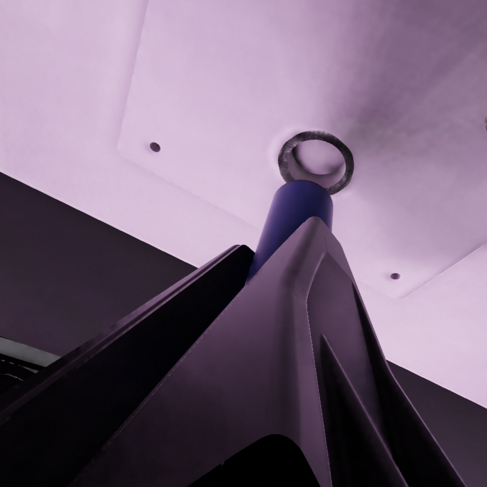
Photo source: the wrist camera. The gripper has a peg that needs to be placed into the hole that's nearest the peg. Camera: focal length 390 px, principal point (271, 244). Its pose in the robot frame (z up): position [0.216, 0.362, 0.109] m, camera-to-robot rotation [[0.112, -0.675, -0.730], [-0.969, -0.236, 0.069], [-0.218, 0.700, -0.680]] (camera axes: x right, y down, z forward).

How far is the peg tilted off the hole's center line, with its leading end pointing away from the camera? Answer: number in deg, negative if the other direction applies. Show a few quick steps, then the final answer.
If it were straight, the peg would be seen about 41° from end-on
It's seen about 30° from end-on
Its back end leans 41 - 30 = 11° towards the camera, so its leading end points away from the camera
Final answer: 11
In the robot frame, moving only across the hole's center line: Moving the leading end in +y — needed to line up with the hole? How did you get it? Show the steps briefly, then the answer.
Move right ≈ 0.8 mm, along [-0.02, -1.00, 0.00]
Move away from the camera ≈ -0.4 mm, along [-1.00, 0.02, 0.00]
y: 0.8 × -1.0 + -0.4 × 0.02 = -0.8 mm
Final answer: no
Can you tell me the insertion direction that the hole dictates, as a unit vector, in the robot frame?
[0.00, 0.00, -1.00]
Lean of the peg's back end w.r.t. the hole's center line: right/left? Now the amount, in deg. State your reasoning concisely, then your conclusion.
Leading end at (302, 206)
10 mm back along its center line: (298, 228)
If it were straight, that would be at (295, 233)
The difference has a component of 1.4 px right
At about 4.26 px/mm, that's 1.4 / 4.26 = 0.3 mm
Its back end leans asin(0.3 / 10) = 2° that way, so its leading end points left
Final answer: 2° right
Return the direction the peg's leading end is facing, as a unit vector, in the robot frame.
[-0.17, 0.04, -0.98]
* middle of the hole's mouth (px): (315, 166)
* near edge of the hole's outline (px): (322, 140)
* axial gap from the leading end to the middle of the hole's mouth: 18.0 mm
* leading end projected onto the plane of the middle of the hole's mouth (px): (312, 166)
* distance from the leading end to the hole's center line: 0.9 mm
